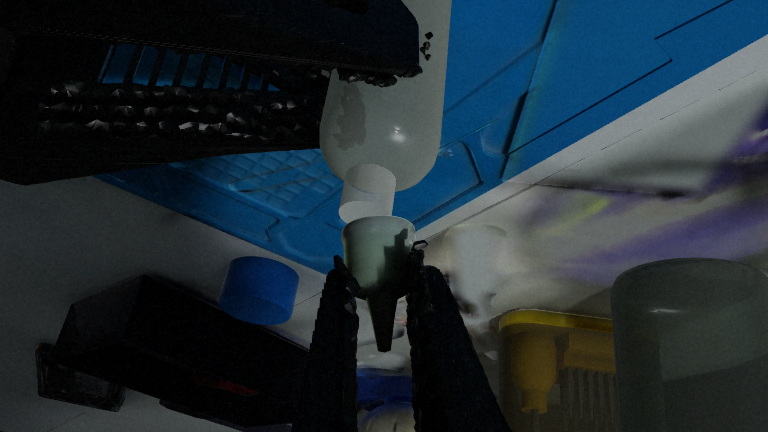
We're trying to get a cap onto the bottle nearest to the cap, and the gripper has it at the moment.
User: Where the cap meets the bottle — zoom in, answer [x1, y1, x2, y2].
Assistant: [230, 150, 470, 390]
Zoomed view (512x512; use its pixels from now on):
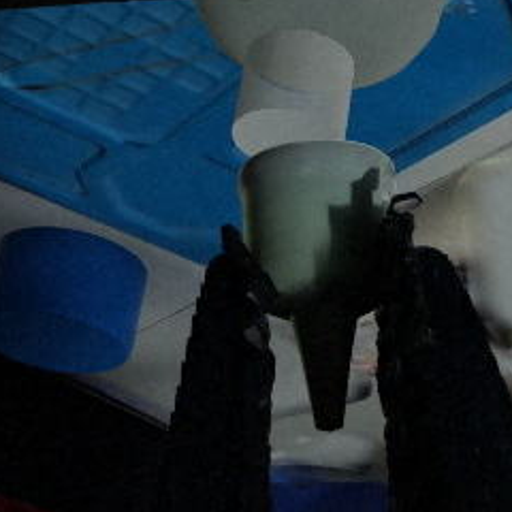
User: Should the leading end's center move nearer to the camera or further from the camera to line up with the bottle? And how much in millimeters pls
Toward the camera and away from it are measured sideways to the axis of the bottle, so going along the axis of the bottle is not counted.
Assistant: 0.9 mm further
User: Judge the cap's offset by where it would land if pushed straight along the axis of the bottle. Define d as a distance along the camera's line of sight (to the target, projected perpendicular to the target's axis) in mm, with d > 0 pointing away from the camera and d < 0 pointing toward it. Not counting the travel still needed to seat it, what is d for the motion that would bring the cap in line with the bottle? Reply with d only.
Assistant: 0.9
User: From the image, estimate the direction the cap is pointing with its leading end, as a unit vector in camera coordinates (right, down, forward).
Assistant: [-0.06, -0.89, 0.45]
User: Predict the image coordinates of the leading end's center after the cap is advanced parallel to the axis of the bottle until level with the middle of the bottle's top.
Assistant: (321, 140)
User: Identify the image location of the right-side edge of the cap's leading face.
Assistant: (395, 173)
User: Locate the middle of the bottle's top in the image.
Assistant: (287, 140)
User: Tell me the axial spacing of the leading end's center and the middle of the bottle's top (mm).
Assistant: 3.9
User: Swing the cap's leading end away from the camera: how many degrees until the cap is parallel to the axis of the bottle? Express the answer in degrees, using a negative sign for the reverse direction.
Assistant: 5
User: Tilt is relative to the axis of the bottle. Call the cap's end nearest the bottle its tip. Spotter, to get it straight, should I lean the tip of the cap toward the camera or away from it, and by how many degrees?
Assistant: Away from the camera, 5°
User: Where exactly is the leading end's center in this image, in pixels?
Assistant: (316, 174)
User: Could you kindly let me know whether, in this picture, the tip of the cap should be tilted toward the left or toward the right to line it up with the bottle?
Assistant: The tip should be tilted toward the right.
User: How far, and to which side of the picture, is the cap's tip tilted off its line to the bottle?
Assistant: 10° to the left
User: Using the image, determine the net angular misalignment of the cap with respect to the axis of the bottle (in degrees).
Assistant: 11
